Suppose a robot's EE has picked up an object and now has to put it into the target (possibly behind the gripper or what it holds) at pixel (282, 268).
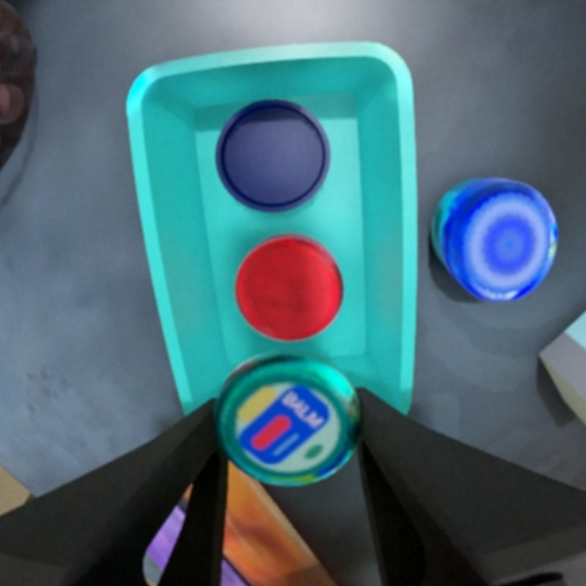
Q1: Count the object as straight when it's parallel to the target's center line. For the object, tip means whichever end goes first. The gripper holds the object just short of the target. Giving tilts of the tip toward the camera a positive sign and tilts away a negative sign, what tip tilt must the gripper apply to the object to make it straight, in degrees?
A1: +8.6°
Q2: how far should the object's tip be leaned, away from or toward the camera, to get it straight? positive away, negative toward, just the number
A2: -8.6°
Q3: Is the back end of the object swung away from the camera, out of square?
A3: No
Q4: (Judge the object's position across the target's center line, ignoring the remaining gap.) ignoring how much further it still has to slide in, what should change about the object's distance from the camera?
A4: make it closer
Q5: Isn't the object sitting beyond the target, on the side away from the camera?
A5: Yes
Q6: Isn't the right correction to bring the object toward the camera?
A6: Yes
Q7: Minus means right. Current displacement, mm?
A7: -2.5 mm
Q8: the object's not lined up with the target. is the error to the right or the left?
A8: to the right
